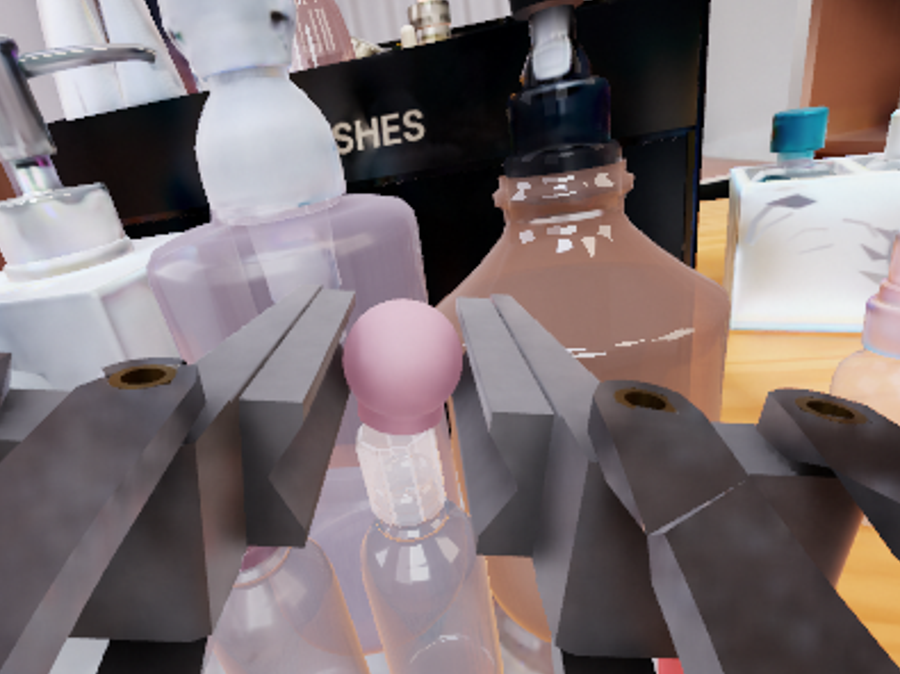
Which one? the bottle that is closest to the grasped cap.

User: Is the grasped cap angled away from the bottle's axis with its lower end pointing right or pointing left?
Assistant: Left
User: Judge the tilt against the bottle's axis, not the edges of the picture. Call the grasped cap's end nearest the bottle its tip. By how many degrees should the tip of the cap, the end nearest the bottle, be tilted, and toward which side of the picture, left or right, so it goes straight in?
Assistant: 12.7° to the right
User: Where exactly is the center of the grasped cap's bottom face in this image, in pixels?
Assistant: (400, 410)
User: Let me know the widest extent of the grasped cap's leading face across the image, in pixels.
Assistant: 86
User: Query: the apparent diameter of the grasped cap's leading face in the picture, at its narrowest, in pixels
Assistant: 49
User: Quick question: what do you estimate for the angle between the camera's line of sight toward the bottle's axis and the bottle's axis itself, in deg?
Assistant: 57.1
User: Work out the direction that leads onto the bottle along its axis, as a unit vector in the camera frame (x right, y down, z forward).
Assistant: [0.16, 0.91, 0.38]
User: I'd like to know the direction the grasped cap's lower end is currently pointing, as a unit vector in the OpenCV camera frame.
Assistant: [-0.06, 0.91, 0.41]
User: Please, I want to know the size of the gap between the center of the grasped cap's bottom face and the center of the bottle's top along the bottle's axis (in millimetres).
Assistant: 4
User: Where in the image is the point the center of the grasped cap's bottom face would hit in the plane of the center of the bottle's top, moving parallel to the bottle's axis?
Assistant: (403, 426)
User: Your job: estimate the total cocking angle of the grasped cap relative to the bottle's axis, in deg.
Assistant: 13.2
